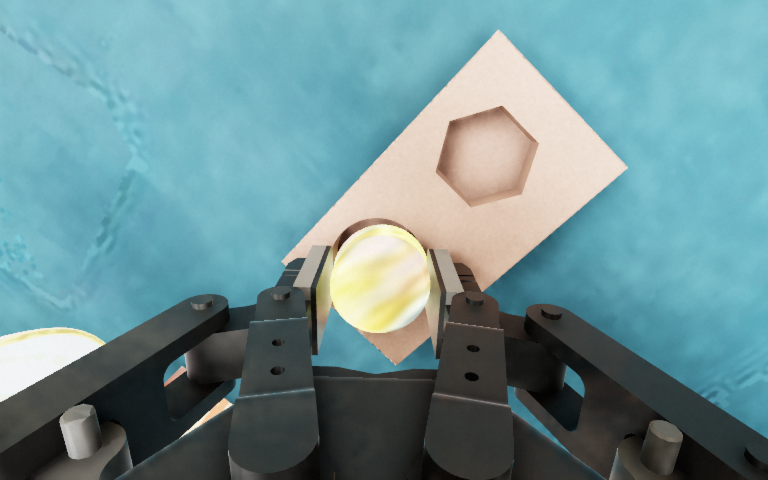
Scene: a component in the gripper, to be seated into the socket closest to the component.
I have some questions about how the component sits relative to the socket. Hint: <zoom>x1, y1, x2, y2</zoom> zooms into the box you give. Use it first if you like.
<zoom>280, 180, 470, 370</zoom>
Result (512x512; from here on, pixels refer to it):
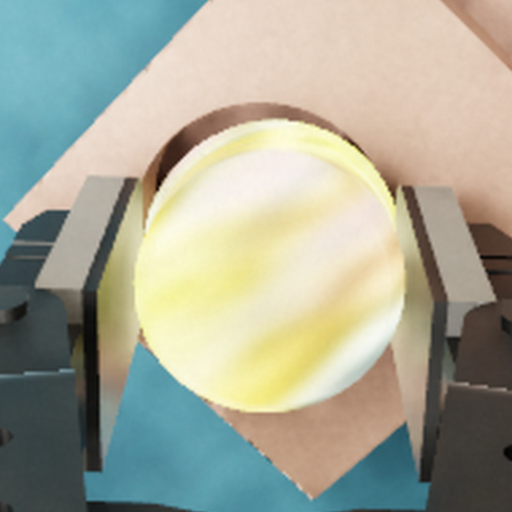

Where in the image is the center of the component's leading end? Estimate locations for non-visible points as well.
(270, 242)

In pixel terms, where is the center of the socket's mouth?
(259, 227)

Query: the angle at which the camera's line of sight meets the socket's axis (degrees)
21.4°

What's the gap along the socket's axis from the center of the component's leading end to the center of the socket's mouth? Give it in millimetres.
3.9 mm

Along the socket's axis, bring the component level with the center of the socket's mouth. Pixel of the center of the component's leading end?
(274, 233)

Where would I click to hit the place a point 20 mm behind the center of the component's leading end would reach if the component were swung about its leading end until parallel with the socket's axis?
(250, 300)

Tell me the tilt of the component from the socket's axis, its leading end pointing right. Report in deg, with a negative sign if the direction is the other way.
-3.4

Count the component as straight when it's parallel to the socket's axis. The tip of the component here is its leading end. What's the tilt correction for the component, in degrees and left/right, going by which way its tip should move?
3.4° right

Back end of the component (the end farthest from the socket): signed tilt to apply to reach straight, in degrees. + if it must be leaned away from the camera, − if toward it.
8.7°

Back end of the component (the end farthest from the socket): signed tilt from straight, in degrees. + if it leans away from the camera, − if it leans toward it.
-8.7°

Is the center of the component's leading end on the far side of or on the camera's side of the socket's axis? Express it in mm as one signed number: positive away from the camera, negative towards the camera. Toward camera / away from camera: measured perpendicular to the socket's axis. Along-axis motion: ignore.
0.0
